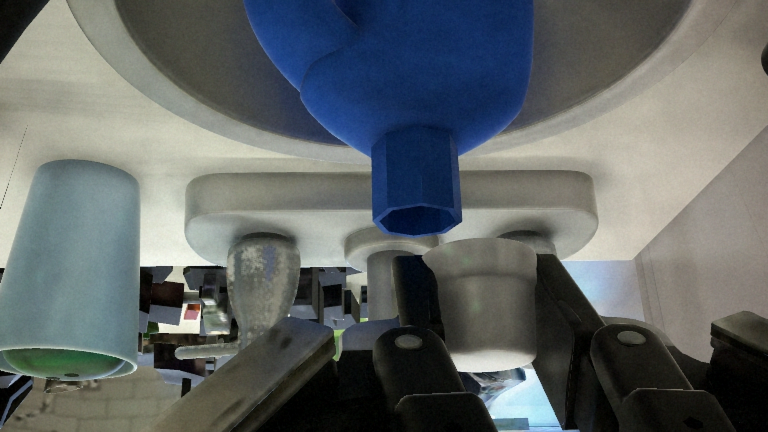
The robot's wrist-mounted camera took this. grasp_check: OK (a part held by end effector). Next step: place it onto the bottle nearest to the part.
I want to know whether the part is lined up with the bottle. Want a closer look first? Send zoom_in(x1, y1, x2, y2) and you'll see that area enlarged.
zoom_in(320, 60, 640, 380)
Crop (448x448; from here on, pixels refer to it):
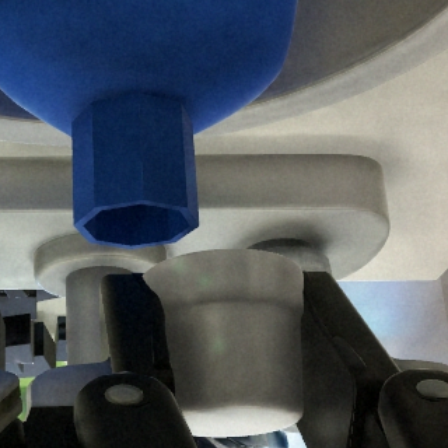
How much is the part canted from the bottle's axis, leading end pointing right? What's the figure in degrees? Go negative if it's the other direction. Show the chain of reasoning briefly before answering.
Leading end at (220, 278)
20 mm back along its center line: (229, 403)
If it were straight, that would be at (230, 403)
The difference has a component of 1.1 px left
At about 6.72 px/mm, that's 1.1 / 6.72 = 0.2 mm
Its tail end leans asin(0.2 / 20) = 1° that way, so its leading end points right
Answer: 1
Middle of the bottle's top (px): (136, 226)
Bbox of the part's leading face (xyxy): [140, 247, 302, 305]
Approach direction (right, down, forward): [-0.03, -0.92, 0.40]
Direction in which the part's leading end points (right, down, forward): [-0.02, -0.91, 0.41]
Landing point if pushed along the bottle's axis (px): (216, 224)
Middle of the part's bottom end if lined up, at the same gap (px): (139, 280)
